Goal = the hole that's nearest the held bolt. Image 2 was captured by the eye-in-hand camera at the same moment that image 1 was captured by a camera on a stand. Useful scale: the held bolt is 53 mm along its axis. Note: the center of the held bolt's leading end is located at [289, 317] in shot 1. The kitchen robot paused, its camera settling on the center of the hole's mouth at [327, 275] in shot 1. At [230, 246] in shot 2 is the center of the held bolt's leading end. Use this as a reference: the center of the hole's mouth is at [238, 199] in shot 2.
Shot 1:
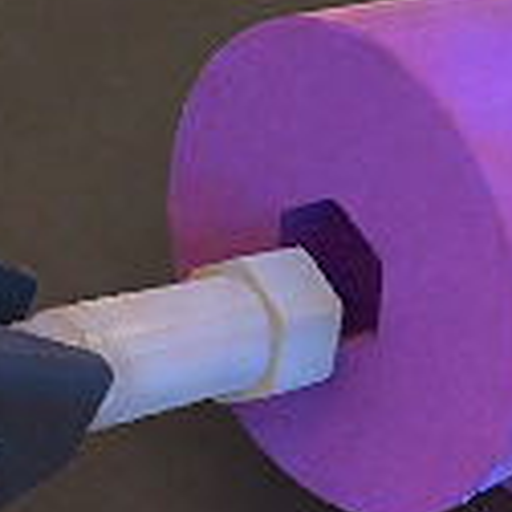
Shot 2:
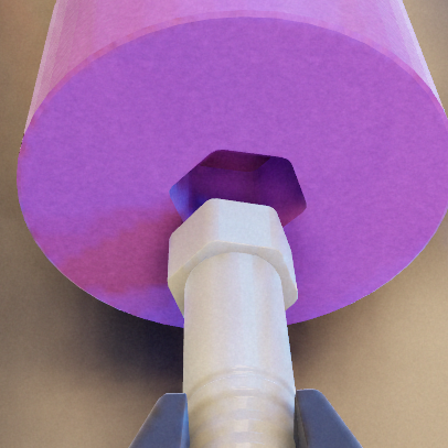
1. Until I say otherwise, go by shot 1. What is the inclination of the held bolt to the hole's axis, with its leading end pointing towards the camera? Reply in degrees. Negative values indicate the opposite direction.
-7.0
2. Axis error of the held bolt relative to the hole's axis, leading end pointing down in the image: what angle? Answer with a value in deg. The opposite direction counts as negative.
5.5
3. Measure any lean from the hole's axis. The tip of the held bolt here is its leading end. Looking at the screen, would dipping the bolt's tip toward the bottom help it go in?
No
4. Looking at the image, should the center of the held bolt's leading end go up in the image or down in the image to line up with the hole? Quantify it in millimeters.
Up, 3.6 mm
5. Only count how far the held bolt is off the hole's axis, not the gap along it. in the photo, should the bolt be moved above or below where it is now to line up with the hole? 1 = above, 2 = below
1
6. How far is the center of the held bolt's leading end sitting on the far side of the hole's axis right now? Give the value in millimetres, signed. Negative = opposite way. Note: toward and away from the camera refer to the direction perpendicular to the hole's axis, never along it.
7.2
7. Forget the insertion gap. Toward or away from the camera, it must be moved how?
Toward the camera
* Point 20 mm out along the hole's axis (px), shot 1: [208, 318]
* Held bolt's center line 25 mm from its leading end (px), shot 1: [143, 352]
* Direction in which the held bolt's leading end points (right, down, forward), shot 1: [0.54, -0.07, 0.84]
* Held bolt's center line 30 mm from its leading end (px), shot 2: [238, 384]
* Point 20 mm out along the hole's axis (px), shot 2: [245, 295]
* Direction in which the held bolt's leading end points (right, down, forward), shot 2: [-0.04, -0.51, 0.86]
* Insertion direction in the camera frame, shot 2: [-0.05, -0.64, 0.77]
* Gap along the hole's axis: 3.0 mm
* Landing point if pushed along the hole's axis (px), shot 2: [230, 233]
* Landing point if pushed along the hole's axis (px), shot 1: [306, 311]
